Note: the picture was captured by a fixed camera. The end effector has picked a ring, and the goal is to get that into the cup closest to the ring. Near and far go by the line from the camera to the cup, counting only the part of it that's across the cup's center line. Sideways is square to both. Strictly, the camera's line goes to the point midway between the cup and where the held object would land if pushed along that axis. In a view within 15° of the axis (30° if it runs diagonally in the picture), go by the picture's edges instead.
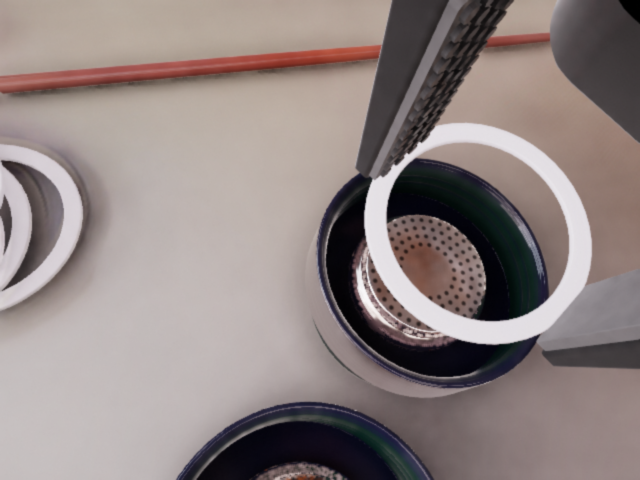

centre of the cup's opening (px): (436, 262)
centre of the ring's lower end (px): (477, 227)
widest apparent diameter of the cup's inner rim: 237 px
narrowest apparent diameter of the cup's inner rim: 200 px
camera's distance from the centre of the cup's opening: 14.6 cm
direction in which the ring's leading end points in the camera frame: [-0.11, 0.32, 0.94]
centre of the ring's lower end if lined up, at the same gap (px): (462, 239)
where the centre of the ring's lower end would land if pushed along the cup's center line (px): (451, 251)

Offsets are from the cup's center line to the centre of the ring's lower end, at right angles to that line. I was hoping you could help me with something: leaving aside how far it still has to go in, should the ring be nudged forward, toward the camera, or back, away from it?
forward

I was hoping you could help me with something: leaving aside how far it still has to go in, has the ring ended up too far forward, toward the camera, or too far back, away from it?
back

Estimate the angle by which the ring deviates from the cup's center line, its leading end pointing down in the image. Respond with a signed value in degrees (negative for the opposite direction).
-1.0

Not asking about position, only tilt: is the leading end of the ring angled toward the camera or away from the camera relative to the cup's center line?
away
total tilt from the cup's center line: 6.8°
